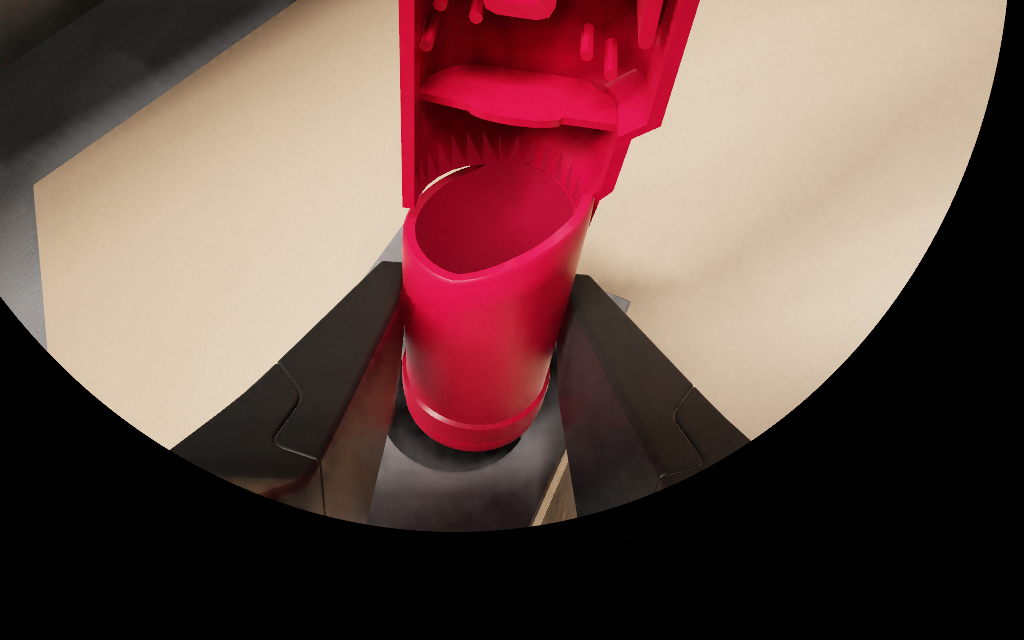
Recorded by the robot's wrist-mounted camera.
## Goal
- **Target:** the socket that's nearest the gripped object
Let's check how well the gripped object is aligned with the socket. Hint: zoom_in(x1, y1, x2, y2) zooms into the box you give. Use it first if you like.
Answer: zoom_in(200, 0, 830, 630)
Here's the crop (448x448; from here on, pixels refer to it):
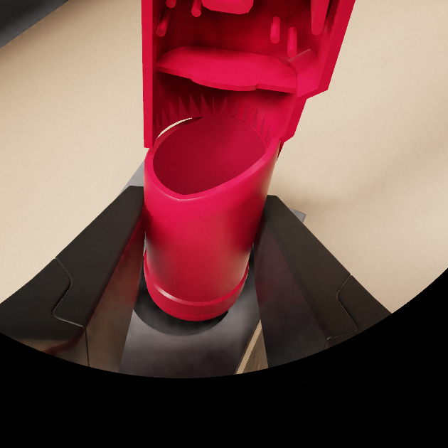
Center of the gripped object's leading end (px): x=194, y=278
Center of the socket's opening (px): x=182, y=286
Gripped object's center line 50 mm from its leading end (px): x=210, y=147
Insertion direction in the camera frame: [-0.08, 0.58, 0.81]
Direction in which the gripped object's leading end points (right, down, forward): [-0.10, 0.59, 0.80]
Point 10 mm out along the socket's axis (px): x=182, y=266

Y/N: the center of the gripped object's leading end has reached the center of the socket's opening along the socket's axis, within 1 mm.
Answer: Yes
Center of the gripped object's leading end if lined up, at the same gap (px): x=182, y=285
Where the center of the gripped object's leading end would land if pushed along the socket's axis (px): x=194, y=279

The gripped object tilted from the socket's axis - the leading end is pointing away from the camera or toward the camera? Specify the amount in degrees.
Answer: 0°

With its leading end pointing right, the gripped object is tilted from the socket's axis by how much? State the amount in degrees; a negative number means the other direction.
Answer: -1

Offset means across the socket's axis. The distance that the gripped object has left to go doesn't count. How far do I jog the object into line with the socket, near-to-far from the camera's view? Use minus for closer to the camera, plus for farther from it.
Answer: -2 mm

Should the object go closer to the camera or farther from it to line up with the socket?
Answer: Closer

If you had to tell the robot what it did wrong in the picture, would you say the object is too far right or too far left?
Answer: I'd say it's too far right.

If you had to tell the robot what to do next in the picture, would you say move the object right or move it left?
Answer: I'd say move it left.
